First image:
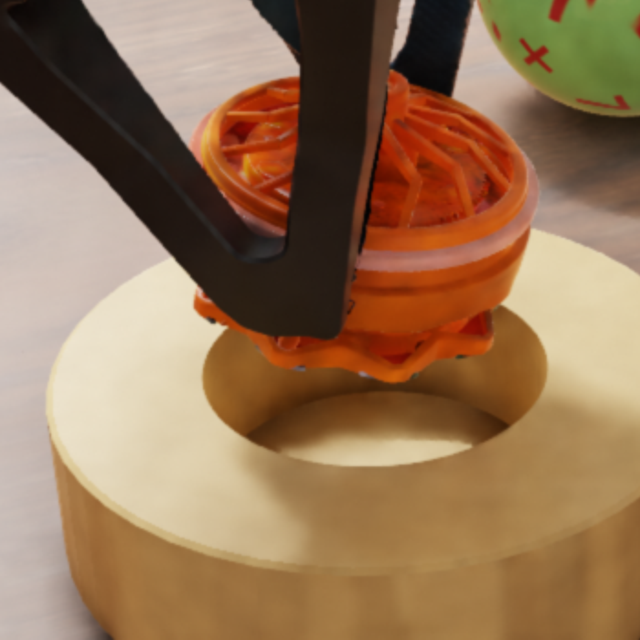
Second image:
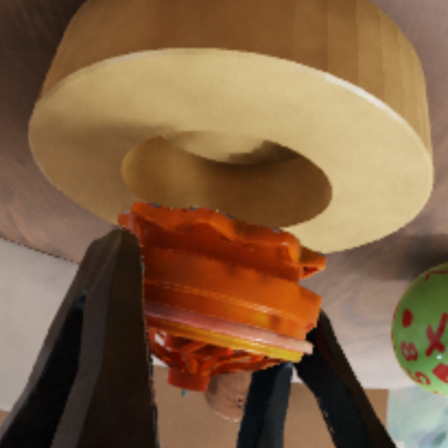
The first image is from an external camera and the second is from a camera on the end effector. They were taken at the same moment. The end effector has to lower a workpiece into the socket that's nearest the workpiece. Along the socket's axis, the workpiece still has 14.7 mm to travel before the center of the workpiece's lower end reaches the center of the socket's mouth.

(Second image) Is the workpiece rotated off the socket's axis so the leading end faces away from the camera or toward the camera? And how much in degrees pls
8 deg toward

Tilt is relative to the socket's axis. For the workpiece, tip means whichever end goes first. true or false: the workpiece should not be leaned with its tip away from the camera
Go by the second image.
false

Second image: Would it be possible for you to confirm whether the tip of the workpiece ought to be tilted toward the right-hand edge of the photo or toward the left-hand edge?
It ought to be tilted toward the left-hand edge.

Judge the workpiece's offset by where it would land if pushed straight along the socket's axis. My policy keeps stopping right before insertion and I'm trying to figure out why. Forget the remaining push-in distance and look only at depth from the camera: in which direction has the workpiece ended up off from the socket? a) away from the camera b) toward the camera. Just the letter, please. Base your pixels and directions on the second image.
b
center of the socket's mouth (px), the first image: (374, 365)
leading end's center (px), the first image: (345, 287)
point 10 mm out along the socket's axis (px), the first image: (371, 310)
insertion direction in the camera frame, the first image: [0.06, 0.86, 0.50]
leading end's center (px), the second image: (221, 238)
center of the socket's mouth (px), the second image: (225, 189)
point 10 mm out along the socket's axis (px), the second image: (220, 225)
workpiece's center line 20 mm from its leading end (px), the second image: (201, 321)
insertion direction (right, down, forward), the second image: [0.12, -0.92, 0.39]
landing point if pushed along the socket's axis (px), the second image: (229, 183)
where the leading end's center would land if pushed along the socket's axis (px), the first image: (350, 368)

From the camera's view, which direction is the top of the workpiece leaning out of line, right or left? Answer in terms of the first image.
Right
